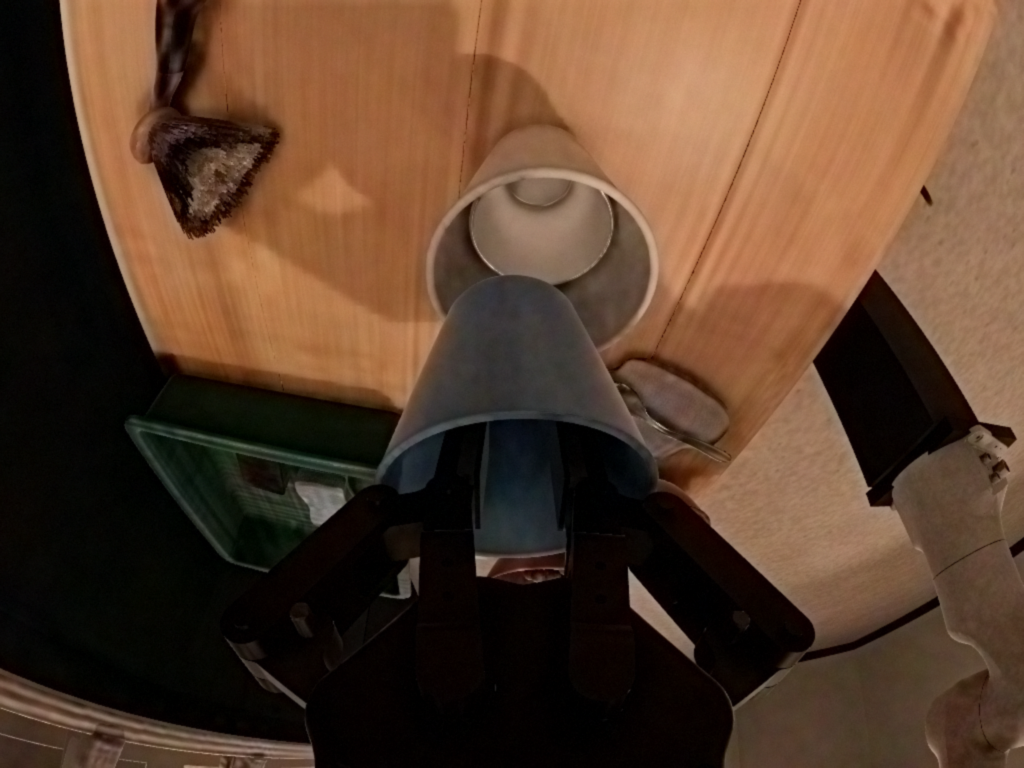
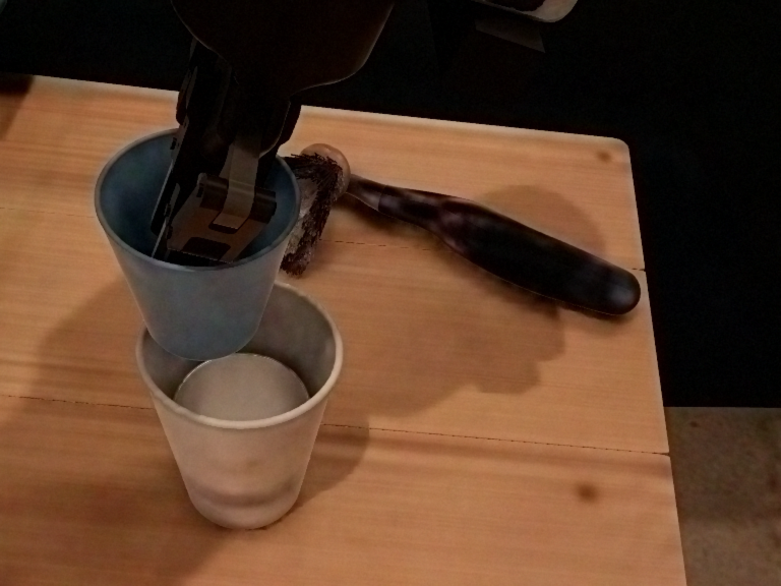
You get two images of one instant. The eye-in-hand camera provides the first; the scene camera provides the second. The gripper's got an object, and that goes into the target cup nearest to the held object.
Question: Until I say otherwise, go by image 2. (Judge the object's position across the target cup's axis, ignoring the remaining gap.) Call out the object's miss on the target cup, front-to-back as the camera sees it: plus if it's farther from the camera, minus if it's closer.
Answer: +12 mm
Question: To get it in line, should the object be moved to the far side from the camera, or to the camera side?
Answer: To the camera side, 12 mm.
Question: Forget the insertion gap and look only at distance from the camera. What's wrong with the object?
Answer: Too far from the camera.
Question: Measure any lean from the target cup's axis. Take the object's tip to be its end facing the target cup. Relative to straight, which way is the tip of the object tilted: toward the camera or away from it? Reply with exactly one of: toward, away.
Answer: away
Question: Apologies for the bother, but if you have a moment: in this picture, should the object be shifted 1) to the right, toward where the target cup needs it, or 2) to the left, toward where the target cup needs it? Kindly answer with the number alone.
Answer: 1
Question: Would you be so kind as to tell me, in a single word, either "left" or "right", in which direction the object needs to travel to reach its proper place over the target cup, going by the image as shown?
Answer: right
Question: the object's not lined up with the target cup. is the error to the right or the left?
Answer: to the left
